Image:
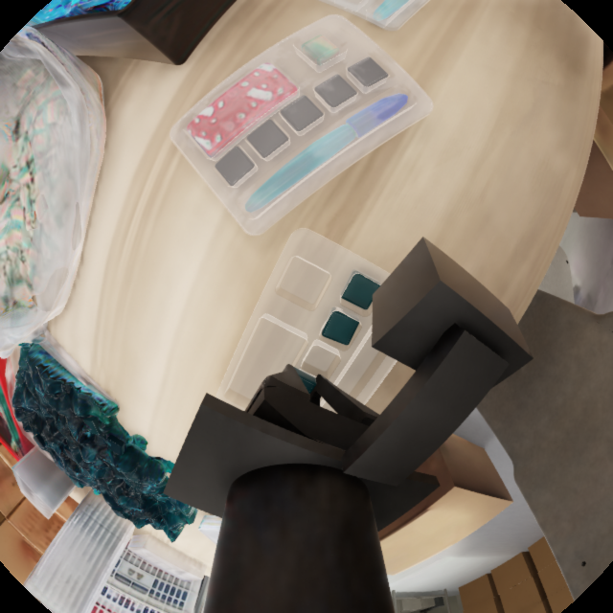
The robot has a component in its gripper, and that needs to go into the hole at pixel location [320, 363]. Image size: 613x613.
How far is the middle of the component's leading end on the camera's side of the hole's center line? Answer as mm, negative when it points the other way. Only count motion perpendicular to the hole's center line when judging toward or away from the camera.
-14.7

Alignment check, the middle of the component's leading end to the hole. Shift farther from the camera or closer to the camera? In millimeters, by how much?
closer, 14.7 mm

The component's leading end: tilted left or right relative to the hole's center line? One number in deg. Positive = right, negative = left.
-4.1

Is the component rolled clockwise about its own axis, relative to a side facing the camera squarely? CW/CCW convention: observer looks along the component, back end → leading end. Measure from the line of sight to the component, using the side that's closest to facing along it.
yes

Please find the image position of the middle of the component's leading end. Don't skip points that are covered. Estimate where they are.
(297, 381)

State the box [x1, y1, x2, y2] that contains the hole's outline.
[298, 343, 342, 382]

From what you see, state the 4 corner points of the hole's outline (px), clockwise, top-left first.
(314, 343), (342, 357), (326, 382), (298, 369)

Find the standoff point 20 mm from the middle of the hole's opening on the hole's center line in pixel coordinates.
(319, 378)

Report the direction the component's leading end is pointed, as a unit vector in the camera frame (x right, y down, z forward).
[0.00, -0.29, 0.96]

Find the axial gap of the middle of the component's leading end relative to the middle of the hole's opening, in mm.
3.6 mm

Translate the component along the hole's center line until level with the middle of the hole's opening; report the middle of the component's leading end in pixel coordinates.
(297, 379)
